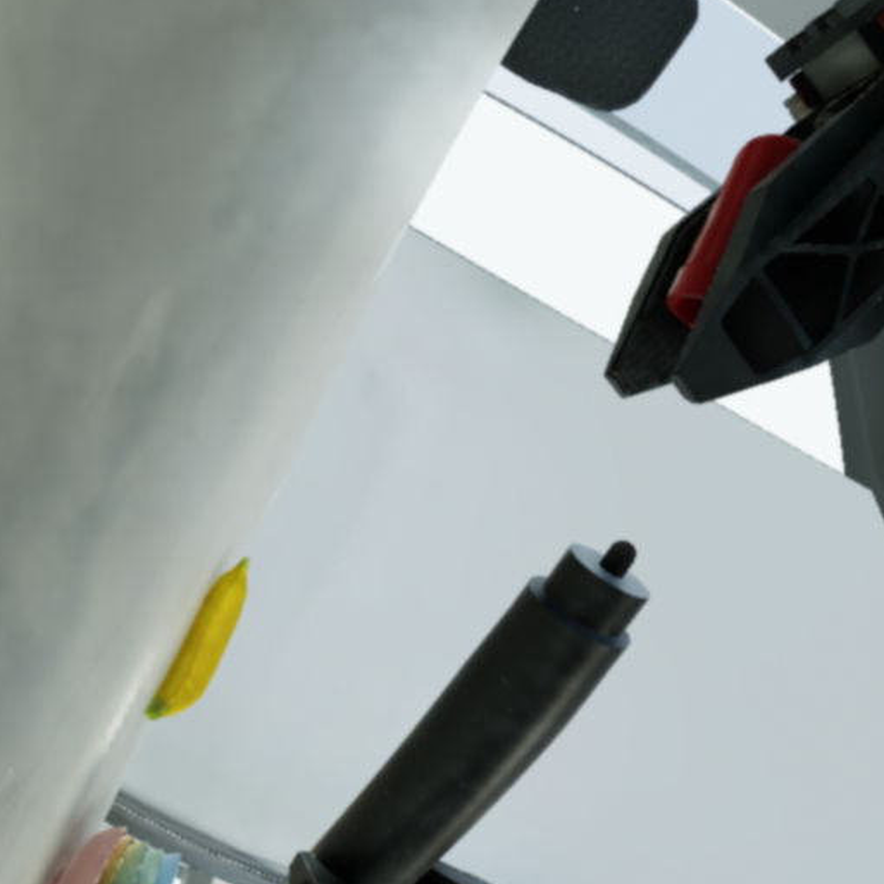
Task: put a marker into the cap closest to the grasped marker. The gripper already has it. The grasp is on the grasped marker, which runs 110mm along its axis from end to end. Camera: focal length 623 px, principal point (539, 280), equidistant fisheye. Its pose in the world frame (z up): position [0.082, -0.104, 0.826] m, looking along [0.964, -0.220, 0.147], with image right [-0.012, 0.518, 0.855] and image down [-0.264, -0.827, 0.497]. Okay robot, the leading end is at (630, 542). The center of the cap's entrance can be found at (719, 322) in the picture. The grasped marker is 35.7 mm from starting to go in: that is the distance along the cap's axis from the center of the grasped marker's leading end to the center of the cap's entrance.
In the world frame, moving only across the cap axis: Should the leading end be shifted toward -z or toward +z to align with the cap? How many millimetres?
1.7 mm -z
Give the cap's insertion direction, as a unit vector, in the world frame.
[0.46, 0.89, 0.01]
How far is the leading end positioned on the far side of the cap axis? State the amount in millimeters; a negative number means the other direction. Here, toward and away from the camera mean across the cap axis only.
-0.4
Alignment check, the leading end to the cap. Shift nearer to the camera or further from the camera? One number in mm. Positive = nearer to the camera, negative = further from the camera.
-0.4
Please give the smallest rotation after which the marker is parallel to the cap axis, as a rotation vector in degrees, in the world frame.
[-3, 2, -9]
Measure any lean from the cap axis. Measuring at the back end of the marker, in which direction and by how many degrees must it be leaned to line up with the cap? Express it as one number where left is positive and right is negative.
-7°
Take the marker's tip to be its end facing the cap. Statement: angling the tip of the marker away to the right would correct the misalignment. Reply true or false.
false
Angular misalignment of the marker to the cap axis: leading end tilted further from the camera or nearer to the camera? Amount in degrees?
7° nearer
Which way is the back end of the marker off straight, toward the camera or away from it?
Away from the camera, by 7°.
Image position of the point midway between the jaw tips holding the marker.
(345, 864)
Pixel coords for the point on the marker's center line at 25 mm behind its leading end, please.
(535, 669)
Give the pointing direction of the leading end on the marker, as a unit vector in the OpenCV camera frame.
[0.54, -0.83, 0.10]
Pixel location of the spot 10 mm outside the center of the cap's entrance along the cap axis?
(693, 380)
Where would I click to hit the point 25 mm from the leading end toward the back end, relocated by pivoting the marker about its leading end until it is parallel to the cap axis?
(549, 685)
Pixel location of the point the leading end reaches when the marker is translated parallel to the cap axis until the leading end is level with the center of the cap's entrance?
(732, 327)
